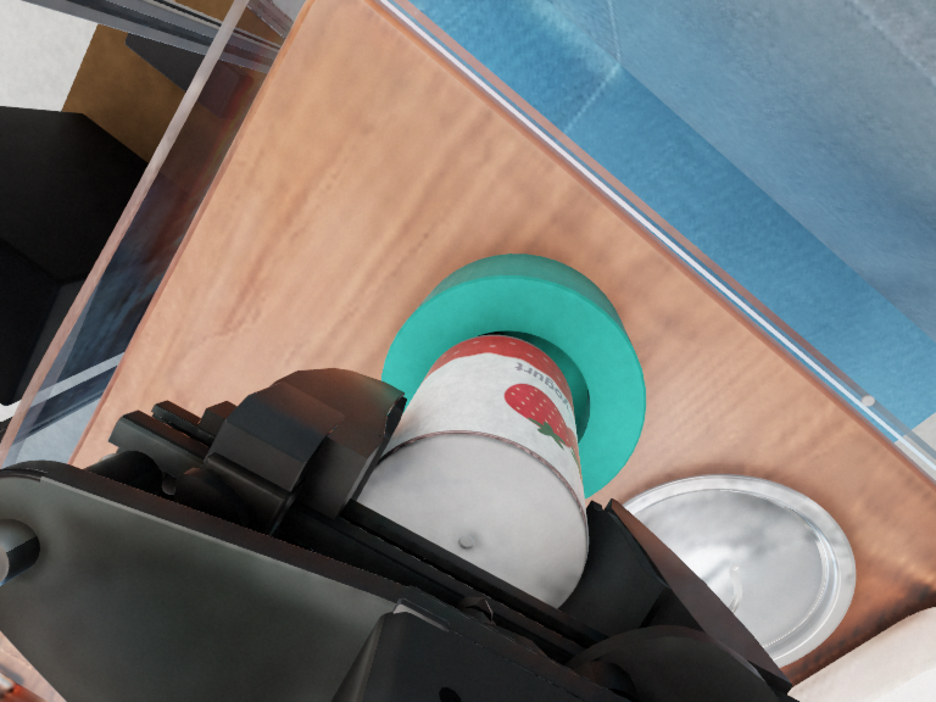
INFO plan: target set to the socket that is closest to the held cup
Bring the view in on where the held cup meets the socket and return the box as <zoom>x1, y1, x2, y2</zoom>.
<zoom>250, 280, 670, 700</zoom>
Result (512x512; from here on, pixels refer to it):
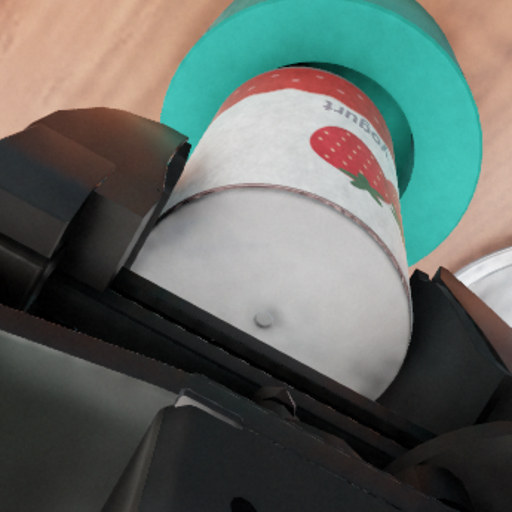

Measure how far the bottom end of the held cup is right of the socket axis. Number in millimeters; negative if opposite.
-3.7

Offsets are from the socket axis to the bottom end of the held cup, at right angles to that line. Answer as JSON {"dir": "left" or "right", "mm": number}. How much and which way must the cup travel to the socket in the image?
{"dir": "right", "mm": 3.7}

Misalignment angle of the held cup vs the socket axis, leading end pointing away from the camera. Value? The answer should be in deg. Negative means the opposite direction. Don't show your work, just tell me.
1

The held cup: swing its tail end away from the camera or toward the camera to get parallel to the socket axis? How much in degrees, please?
1° away

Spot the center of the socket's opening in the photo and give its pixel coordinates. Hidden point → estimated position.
[315, 154]

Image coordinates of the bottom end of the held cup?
[300, 152]

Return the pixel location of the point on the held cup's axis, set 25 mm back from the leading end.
[288, 204]

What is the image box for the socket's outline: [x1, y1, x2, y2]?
[219, 62, 414, 238]

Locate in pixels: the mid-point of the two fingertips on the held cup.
[274, 262]

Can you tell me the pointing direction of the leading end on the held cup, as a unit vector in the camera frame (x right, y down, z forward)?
[0.14, -0.33, 0.93]

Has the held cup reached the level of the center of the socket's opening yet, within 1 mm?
yes

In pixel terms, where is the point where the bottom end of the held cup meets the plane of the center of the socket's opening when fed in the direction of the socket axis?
[300, 151]

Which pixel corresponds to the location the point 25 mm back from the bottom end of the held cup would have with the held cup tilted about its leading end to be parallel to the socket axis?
[289, 206]
